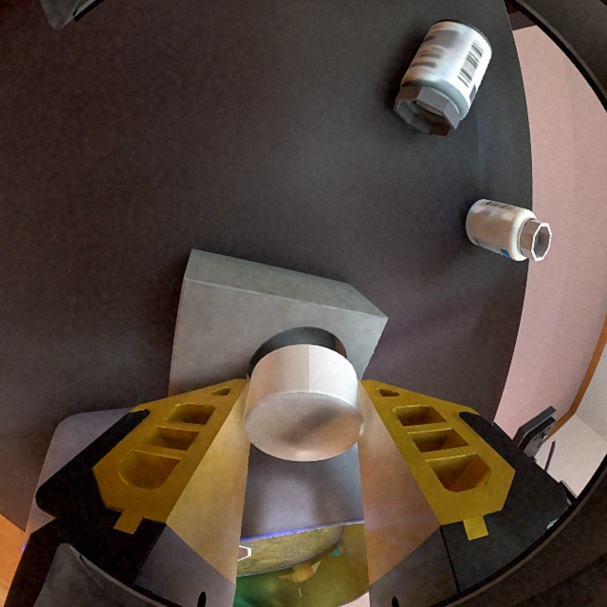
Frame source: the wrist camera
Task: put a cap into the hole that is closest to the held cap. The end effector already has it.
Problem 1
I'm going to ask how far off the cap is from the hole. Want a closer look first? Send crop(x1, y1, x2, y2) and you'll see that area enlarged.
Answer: crop(200, 260, 390, 450)
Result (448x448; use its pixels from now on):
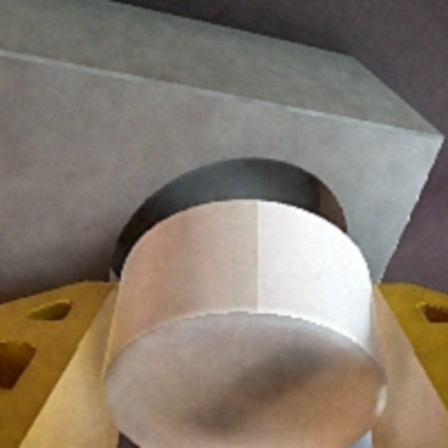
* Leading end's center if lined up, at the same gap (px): (246, 296)
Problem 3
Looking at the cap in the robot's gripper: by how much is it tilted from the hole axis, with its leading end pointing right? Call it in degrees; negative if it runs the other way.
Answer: 18
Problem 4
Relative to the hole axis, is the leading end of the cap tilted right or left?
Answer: Right
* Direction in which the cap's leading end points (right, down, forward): [0.01, -0.51, 0.86]
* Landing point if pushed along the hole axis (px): (232, 264)
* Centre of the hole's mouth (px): (233, 266)
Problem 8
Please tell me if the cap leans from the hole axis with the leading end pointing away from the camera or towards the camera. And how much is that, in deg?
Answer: Towards, 1°
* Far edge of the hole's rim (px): (268, 343)
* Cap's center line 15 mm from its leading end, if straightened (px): (278, 367)
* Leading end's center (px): (245, 294)
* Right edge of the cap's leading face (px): (367, 266)
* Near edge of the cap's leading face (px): (203, 201)
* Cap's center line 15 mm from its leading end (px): (244, 379)
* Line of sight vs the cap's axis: 46°
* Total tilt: 18°
